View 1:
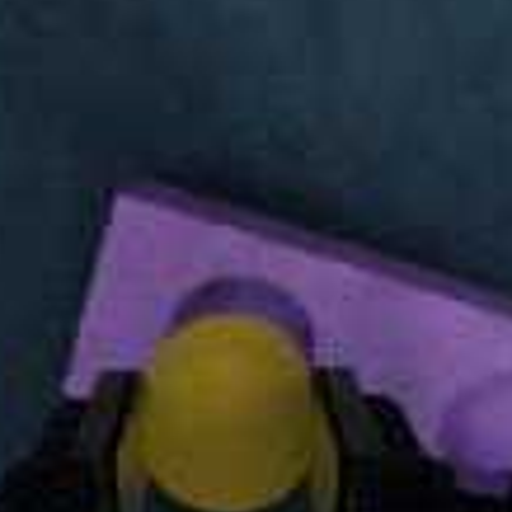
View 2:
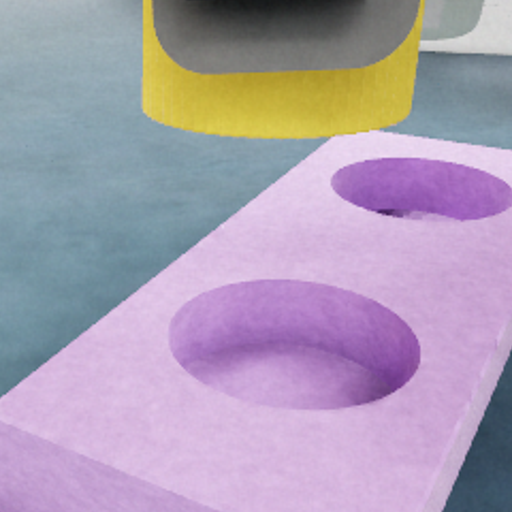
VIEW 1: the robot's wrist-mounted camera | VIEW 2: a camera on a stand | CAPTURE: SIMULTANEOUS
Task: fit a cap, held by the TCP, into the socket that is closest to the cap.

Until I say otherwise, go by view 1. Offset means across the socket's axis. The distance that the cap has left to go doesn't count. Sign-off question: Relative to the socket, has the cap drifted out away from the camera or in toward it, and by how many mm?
In toward the camera, 4.6 mm
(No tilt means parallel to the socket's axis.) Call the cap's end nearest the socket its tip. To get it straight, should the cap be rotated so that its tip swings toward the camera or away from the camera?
Toward the camera
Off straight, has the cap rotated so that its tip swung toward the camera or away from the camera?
Away from the camera
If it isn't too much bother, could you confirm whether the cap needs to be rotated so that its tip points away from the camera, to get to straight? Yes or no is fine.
No
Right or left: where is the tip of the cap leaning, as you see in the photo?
left
